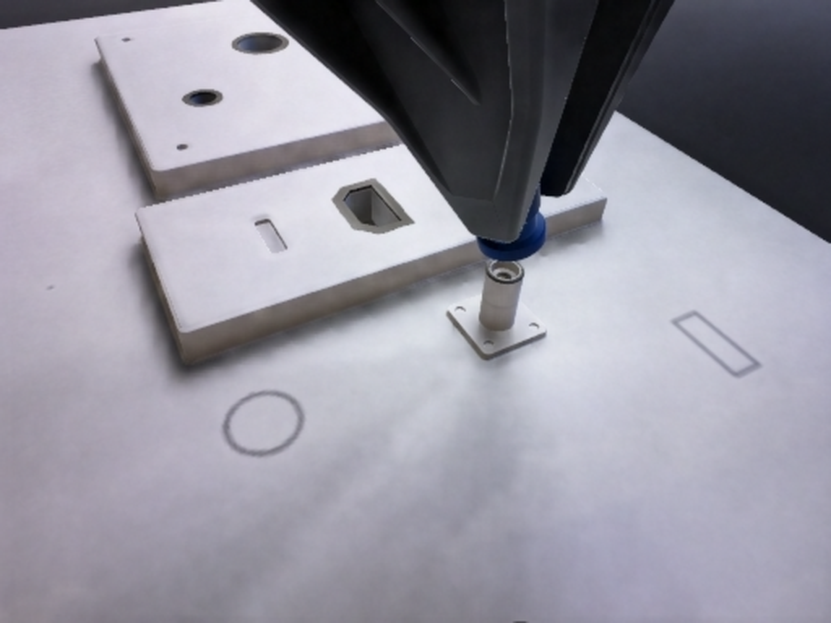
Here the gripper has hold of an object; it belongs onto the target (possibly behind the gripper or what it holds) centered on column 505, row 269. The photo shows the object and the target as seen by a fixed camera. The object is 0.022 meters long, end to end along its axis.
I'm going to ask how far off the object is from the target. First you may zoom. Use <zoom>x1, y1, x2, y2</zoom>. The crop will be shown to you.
<zoom>410, 150, 580, 320</zoom>
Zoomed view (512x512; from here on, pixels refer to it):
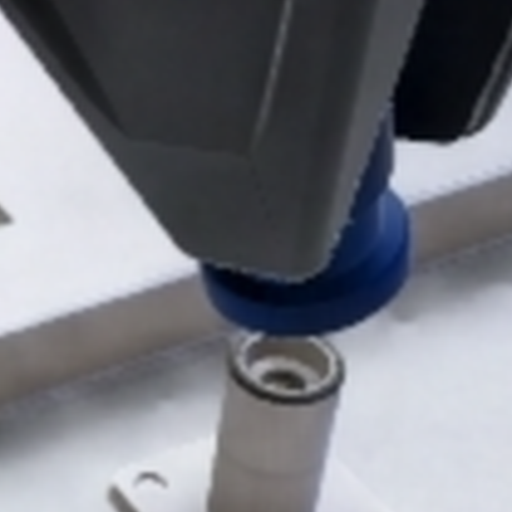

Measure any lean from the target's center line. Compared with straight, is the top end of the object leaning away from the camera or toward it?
Toward

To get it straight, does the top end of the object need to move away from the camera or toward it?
Away

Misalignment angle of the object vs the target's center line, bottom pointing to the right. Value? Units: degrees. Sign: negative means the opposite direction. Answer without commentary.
13

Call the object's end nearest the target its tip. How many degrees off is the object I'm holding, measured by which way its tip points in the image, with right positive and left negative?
13°

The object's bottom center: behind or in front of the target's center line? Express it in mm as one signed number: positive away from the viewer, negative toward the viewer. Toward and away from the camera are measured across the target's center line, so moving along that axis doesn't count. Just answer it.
-2.2
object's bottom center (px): (306, 266)
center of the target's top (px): (286, 360)
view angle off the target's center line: 50°
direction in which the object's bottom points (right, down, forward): [0.22, 0.61, 0.76]
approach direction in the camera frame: [-0.03, 0.71, 0.70]
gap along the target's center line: 10.1 mm
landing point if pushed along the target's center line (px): (286, 380)
